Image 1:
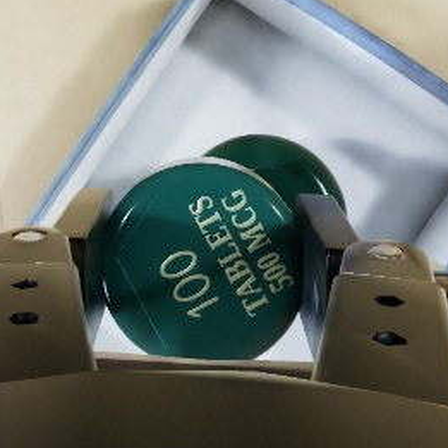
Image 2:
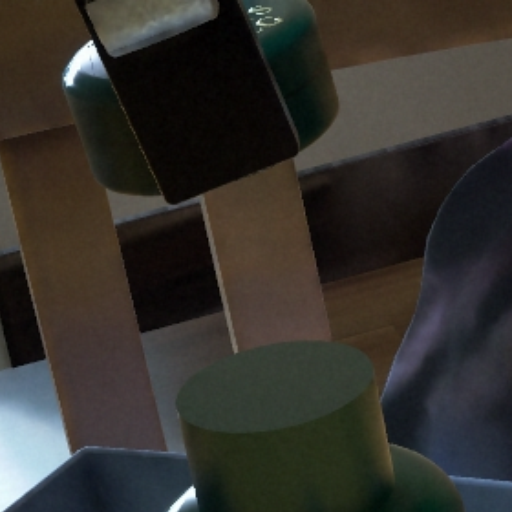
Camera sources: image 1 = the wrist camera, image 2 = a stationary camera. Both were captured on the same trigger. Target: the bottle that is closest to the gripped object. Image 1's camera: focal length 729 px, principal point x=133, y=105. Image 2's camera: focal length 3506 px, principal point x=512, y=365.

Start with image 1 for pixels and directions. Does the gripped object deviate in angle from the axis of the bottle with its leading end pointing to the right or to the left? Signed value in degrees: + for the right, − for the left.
1

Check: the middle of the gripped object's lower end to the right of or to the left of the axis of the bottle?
Left

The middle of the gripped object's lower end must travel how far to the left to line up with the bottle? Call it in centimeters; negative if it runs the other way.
-1.7

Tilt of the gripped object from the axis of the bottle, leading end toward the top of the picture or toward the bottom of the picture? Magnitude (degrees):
Up, 5°

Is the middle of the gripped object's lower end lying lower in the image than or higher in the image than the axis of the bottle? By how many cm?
Lower, 0.1 cm

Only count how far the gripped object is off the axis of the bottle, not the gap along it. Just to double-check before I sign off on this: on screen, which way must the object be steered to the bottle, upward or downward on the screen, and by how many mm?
Upward, 1 mm

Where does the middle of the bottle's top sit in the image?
x=268, y=228

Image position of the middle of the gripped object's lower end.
x=202, y=249

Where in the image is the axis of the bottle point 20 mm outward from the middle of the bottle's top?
x=276, y=237

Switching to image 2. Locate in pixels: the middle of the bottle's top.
x=274, y=385

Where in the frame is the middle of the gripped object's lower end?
x=217, y=141

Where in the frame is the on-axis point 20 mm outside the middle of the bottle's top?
x=250, y=268

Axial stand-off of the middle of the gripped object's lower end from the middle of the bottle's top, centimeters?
3.5 cm

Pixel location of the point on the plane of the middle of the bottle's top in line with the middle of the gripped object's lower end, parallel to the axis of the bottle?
x=258, y=342

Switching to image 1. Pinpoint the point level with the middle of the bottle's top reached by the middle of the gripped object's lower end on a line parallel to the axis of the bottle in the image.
x=201, y=233

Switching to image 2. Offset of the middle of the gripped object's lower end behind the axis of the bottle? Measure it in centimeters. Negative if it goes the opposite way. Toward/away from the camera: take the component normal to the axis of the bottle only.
1.7

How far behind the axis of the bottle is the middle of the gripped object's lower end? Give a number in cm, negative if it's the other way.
1.7

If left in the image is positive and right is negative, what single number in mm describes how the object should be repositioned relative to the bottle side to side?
-1 mm

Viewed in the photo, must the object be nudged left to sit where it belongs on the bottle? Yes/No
No
